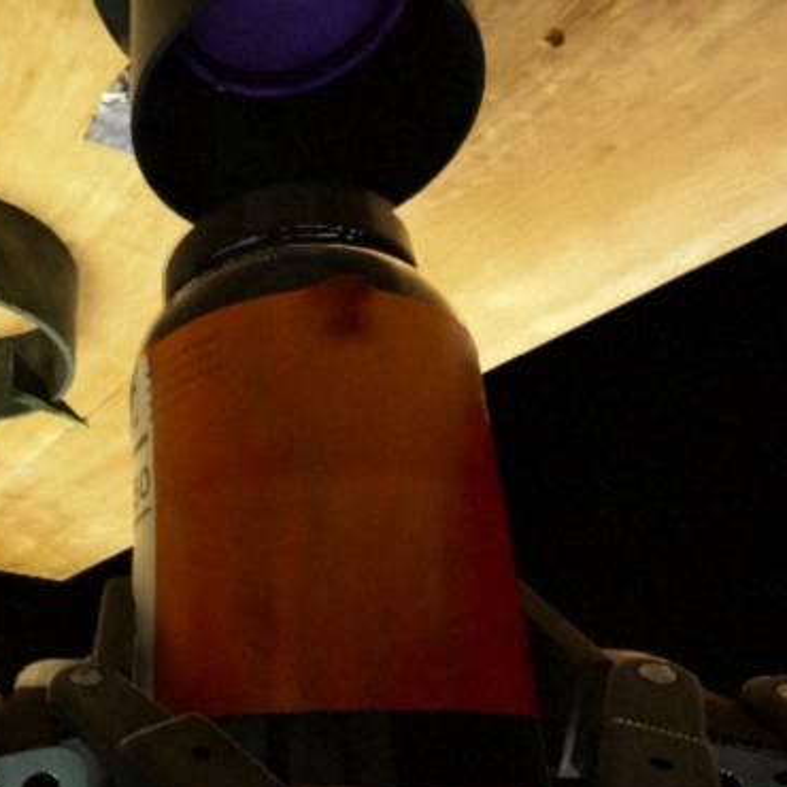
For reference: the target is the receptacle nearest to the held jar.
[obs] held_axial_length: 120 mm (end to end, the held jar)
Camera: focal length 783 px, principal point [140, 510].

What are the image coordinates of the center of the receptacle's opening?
[301, 129]

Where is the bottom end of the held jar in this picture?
[285, 274]

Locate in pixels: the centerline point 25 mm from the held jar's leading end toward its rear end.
[293, 371]

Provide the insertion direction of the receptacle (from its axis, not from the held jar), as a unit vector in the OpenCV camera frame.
[0.00, -0.93, 0.36]

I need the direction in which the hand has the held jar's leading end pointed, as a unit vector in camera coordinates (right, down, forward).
[-0.01, -0.94, 0.35]

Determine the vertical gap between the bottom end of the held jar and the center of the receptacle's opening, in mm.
35

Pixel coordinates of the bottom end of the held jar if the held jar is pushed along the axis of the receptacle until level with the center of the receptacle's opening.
[276, 153]

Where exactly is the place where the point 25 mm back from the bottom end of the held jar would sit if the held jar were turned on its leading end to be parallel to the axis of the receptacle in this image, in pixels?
[293, 370]

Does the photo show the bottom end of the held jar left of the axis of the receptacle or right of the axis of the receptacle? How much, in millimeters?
6 mm left

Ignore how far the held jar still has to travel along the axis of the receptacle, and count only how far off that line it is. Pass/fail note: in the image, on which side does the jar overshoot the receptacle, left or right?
Left

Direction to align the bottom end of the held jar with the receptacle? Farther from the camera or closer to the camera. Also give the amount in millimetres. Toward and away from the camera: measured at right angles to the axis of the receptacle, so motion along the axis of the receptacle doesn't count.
6 mm closer

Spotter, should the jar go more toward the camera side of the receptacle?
Yes

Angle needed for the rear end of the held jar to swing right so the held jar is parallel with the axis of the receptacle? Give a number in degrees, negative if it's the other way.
0
